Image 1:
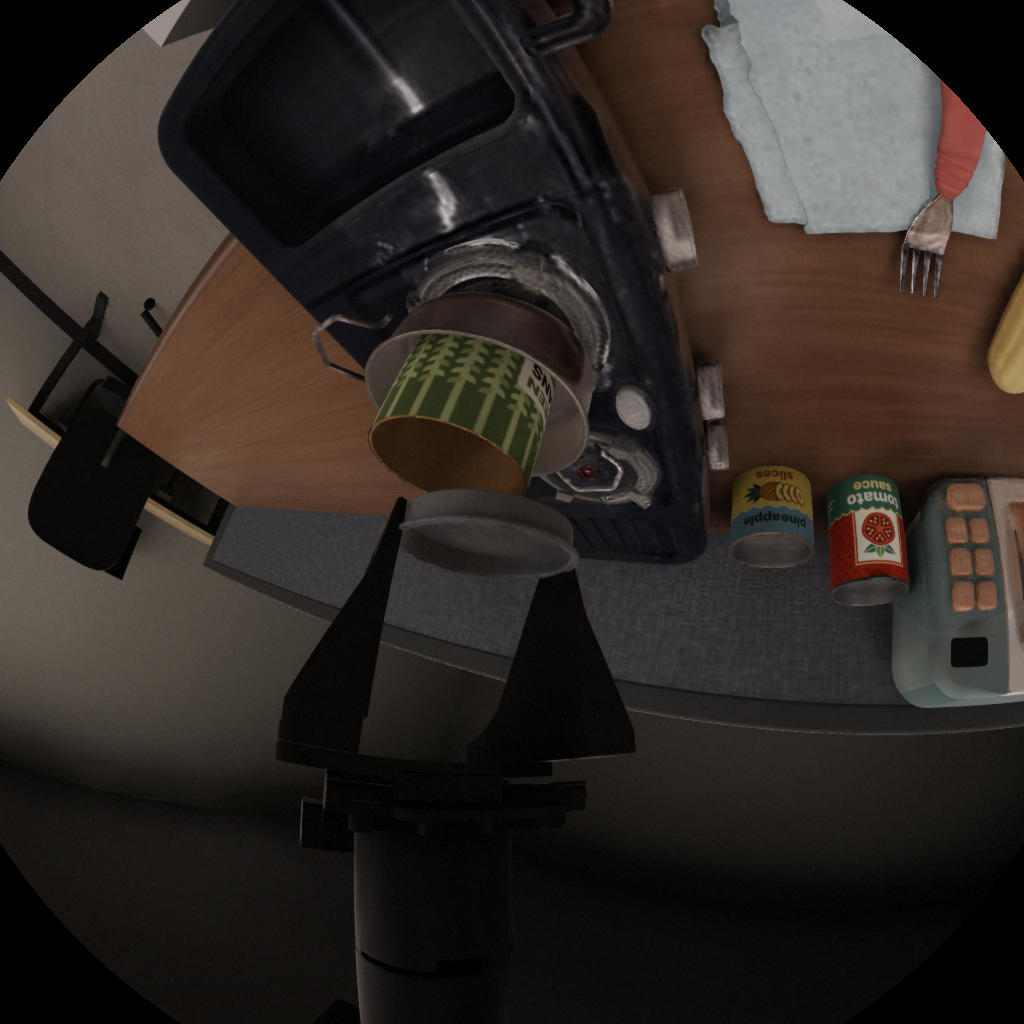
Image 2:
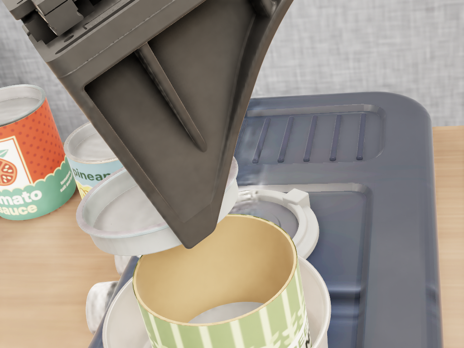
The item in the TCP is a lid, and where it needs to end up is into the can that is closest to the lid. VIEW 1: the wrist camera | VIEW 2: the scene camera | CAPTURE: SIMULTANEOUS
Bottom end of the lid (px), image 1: (488, 525)
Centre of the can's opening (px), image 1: (446, 467)
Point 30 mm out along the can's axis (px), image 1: (418, 541)
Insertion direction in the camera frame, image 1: [0.27, -0.88, 0.38]
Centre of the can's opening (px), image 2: (214, 264)
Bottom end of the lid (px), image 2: (165, 210)
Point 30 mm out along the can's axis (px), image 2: (198, 201)
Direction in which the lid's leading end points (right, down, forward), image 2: [0.28, 0.86, 0.43]
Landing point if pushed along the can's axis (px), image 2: (174, 246)
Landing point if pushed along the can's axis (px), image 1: (502, 482)

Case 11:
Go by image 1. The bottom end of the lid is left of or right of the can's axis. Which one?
Right

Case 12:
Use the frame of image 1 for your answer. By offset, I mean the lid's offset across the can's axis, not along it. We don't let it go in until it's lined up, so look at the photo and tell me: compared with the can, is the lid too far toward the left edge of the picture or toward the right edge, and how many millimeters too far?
Toward the right edge, 21 mm

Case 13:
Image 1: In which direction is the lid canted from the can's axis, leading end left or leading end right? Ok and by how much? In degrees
9° left

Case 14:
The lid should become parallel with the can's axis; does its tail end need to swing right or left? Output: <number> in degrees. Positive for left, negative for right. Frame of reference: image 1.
9

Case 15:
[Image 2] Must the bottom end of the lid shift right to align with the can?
Yes

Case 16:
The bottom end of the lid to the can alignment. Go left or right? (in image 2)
Right
